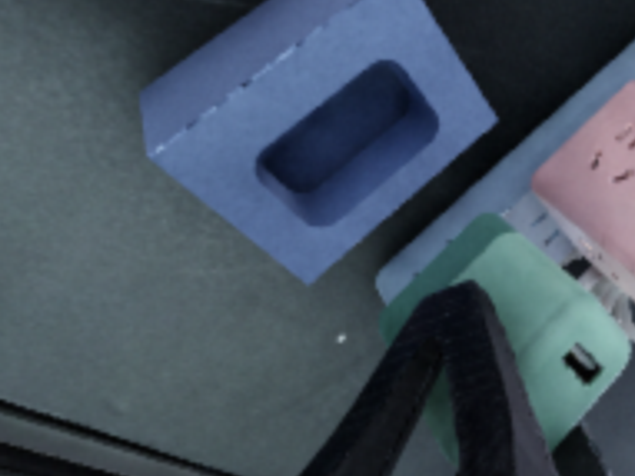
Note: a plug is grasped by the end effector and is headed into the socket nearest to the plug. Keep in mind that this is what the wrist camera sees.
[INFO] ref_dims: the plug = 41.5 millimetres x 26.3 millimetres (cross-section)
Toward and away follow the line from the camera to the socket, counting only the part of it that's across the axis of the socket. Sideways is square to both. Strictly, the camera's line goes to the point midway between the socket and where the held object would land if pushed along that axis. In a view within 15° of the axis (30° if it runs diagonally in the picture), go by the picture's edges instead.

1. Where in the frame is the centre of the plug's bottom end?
(435, 260)
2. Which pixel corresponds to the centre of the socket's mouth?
(354, 145)
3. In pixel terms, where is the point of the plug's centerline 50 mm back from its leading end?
(523, 368)
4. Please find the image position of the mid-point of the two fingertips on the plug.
(491, 333)
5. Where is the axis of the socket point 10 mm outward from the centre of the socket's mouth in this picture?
(367, 161)
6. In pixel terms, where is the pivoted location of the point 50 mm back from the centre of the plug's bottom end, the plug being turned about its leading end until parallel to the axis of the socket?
(533, 383)
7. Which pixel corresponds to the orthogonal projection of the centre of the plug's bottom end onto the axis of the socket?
(373, 168)
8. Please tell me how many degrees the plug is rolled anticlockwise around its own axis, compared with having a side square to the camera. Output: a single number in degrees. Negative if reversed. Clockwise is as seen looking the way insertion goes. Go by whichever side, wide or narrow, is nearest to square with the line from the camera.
5
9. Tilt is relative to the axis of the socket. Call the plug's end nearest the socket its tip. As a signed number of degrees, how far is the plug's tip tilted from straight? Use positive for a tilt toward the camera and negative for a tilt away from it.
-7°
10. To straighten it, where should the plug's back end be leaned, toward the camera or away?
It should be leaned away from the camera.
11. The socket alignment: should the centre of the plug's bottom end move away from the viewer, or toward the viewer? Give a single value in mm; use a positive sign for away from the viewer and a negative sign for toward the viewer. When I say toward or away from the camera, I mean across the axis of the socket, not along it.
-37.5
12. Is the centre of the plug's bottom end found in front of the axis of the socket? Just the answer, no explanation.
no
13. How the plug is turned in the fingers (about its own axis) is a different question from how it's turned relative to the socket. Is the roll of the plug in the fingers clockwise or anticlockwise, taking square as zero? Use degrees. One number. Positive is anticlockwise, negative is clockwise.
1
